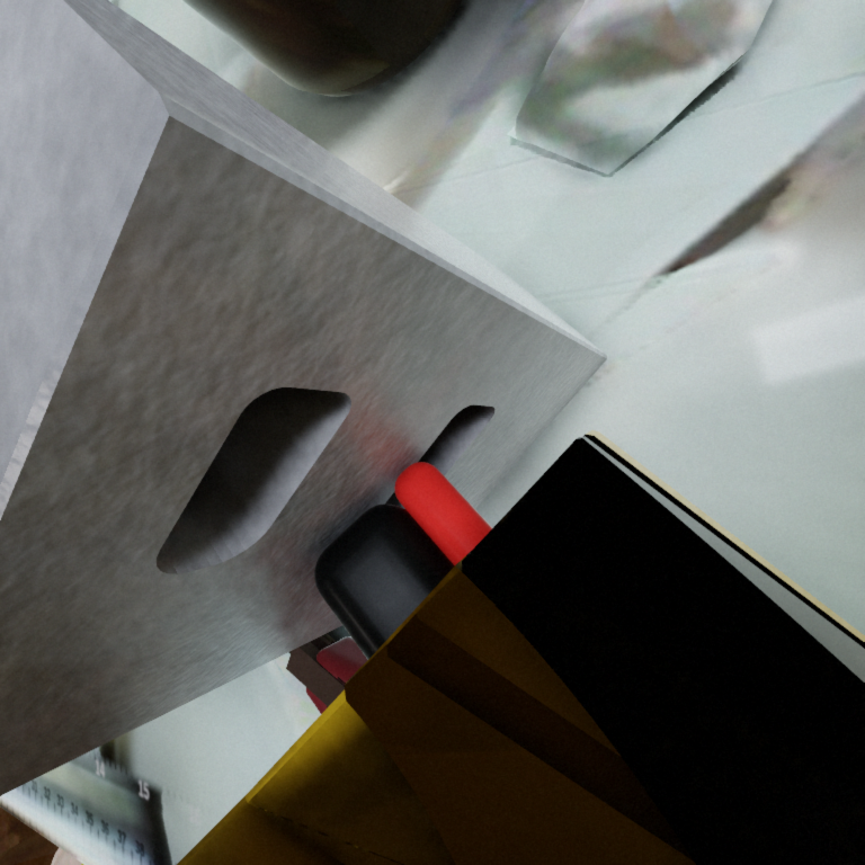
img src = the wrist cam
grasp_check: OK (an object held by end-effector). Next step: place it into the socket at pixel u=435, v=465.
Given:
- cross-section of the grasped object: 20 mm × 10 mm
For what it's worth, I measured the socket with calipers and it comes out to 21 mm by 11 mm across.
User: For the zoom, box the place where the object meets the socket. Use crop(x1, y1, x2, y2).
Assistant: crop(130, 355, 640, 865)
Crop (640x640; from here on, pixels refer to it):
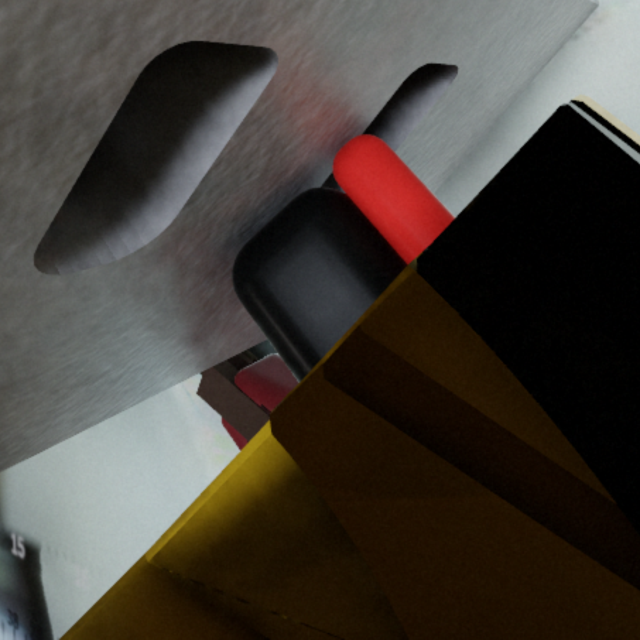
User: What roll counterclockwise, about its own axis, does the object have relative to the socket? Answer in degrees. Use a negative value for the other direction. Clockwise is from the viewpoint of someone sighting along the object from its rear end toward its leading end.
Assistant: -24.1
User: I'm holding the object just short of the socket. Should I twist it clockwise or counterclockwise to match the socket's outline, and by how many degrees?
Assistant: Counterclockwise, 24.1 degrees.
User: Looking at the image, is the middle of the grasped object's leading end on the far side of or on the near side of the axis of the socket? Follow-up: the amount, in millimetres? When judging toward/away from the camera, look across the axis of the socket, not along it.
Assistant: 4 mm to the near side
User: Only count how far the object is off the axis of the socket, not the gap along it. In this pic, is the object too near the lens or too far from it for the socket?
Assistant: Too near
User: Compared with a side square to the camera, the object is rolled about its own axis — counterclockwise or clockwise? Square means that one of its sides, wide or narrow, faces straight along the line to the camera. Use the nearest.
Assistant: Counterclockwise
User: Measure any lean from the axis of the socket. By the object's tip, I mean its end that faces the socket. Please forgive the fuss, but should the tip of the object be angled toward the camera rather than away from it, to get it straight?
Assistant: No
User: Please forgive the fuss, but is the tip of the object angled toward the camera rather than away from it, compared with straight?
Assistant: Yes
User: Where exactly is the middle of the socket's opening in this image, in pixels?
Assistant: x=383, y=138
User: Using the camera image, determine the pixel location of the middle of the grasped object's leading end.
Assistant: x=302, y=197
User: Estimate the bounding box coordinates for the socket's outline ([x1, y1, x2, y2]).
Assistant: [314, 63, 457, 207]
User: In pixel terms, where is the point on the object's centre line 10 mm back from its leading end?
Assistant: x=367, y=276
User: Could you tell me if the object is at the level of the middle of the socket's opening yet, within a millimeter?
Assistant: Yes
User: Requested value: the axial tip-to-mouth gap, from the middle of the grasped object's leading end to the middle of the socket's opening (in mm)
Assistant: 1
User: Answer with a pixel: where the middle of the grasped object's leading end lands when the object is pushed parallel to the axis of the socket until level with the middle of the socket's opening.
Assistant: x=299, y=193
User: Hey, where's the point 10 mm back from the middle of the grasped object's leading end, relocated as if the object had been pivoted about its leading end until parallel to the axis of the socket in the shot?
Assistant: x=366, y=276
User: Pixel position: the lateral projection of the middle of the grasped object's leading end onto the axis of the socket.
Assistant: x=387, y=142
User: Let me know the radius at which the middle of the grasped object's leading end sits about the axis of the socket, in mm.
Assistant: 11
